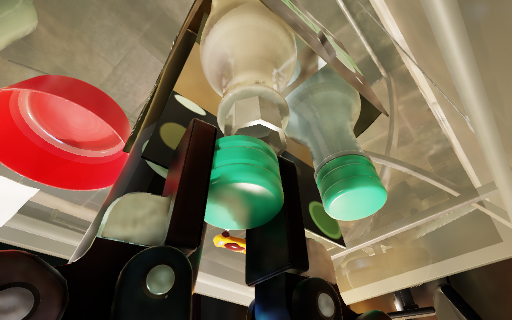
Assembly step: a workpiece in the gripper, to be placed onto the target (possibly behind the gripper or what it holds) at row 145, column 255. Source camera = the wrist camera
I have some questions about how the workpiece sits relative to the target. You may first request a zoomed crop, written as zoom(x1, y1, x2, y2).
zoom(120, 100, 310, 290)
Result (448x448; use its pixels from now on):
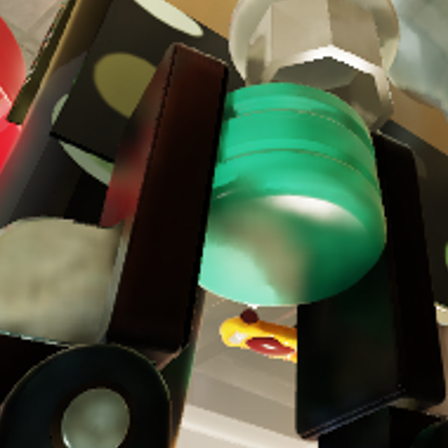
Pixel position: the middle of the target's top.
(320, 107)
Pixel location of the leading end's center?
(278, 154)
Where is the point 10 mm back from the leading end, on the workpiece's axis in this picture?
(280, 211)
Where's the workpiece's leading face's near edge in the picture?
(273, 80)
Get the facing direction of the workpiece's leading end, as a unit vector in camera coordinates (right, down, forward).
[-0.06, -0.70, 0.72]
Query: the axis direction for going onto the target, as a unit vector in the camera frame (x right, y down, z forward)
[-0.05, -0.70, 0.71]
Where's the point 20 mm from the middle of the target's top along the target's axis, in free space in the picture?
(329, 226)
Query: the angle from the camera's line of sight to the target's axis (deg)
42
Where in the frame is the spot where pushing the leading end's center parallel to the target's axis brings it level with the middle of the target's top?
(278, 134)
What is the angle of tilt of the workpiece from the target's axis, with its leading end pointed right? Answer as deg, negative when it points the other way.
-1
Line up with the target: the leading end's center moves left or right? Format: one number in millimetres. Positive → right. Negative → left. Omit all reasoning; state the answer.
5.9
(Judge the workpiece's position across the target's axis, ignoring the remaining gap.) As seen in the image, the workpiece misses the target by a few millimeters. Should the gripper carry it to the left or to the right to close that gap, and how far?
To the right, 5.9 mm
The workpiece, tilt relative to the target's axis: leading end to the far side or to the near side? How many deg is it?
1 deg to the far side
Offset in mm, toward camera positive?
-4.8 mm
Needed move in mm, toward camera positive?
4.8 mm
